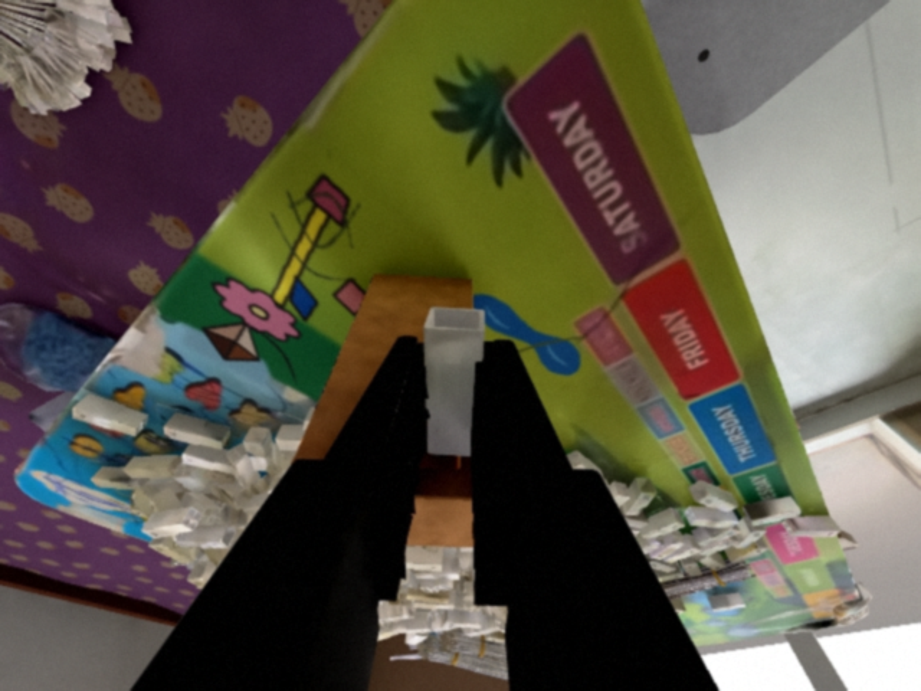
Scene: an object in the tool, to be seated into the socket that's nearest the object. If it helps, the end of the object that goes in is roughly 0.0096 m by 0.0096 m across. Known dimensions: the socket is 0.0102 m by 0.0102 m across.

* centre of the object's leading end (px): (451, 439)
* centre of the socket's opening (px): (435, 446)
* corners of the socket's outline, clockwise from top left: (413, 425), (460, 427), (460, 469), (407, 467)
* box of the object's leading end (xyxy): [426, 423, 474, 456]
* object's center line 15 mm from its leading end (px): (454, 374)
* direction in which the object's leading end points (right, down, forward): [-0.04, 0.90, 0.44]
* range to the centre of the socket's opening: 7.6 cm
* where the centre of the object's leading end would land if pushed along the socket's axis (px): (451, 448)
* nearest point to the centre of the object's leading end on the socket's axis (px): (435, 437)
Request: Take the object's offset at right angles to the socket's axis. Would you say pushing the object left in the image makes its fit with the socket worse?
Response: No
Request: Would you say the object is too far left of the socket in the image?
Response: No
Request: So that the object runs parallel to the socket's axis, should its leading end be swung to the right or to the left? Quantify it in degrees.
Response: 1 deg left
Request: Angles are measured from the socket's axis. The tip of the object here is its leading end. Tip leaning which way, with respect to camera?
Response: Toward the camera.
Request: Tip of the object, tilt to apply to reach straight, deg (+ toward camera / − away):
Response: -12°
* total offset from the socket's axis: 3.2 mm
